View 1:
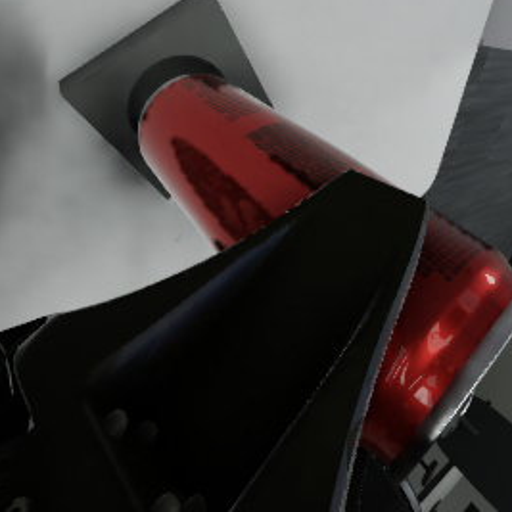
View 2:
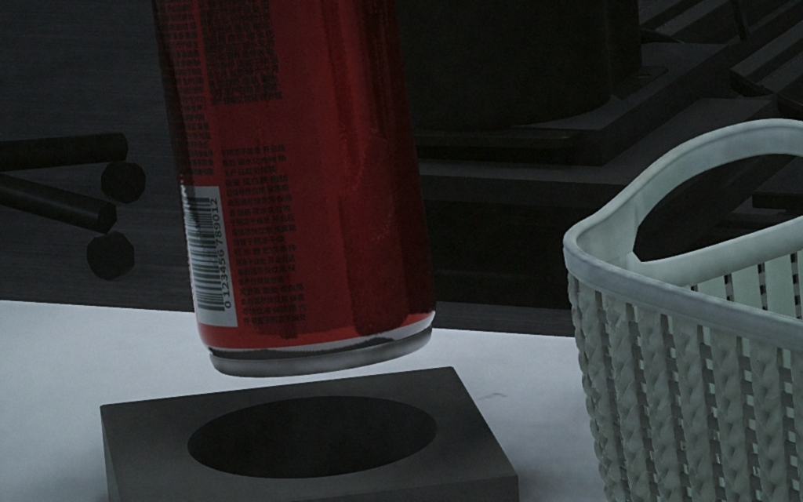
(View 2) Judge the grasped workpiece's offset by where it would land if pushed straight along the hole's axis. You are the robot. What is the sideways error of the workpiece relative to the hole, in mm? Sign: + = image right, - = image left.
+3.9 mm

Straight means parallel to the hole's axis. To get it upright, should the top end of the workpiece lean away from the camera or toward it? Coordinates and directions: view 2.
toward

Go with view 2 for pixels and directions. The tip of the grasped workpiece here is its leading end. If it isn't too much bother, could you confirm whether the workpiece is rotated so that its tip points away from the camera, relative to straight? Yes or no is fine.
No

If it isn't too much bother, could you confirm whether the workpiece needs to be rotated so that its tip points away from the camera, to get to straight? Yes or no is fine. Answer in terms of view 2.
Yes

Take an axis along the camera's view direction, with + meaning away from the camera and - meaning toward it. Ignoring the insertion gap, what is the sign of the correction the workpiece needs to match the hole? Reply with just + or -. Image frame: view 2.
+

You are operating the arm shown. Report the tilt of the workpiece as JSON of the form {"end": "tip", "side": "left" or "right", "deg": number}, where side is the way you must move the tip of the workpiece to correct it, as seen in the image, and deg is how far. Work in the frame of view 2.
{"end": "tip", "side": "left", "deg": 3.1}

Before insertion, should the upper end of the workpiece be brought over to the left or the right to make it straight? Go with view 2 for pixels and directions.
right

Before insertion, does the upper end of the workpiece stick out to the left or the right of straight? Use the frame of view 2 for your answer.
left
